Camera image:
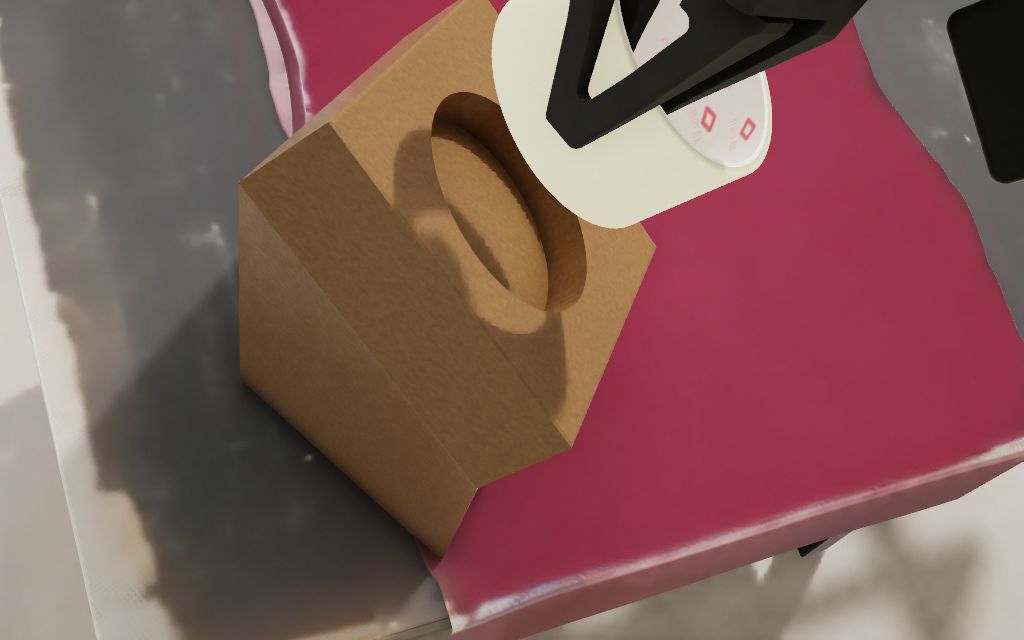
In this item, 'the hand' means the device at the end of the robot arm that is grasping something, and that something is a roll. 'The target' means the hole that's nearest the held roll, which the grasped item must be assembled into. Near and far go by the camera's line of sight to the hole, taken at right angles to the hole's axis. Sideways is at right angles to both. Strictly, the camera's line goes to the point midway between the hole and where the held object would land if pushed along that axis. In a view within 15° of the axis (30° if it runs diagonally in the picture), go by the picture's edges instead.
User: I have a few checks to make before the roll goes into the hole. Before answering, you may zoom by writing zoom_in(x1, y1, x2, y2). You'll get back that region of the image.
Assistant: zoom_in(220, 0, 830, 610)
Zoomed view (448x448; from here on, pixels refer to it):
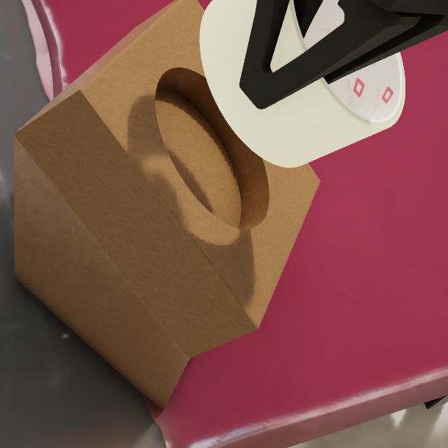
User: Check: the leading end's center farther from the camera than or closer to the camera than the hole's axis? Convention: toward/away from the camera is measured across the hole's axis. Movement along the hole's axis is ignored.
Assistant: Closer
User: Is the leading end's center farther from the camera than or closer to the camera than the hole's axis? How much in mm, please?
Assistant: 18.4 mm closer
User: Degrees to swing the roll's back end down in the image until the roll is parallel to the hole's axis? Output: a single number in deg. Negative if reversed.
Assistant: -3
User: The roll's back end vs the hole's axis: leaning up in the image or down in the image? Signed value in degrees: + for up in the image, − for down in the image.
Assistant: -3
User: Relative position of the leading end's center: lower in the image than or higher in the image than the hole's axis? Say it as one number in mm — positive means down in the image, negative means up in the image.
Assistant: -16.0
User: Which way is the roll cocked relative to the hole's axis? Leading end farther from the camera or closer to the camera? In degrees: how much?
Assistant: 9° farther
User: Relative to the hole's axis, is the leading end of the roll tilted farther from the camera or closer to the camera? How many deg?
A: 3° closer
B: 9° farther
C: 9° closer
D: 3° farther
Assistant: B
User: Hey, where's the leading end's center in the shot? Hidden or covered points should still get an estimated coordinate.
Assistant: [263, 80]
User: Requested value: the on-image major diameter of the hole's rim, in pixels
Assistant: 179
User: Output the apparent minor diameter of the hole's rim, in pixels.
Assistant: 83
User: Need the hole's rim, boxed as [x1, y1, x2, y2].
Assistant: [155, 67, 269, 229]
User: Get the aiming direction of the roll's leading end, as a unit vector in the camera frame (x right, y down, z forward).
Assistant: [-0.72, 0.29, 0.62]
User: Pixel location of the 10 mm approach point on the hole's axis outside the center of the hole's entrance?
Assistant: [231, 138]
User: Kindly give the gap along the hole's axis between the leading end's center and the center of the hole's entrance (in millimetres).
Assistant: 48.3
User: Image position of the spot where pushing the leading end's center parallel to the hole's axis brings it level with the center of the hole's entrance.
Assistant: [184, 127]
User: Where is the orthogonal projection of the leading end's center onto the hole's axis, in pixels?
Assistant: [294, 102]
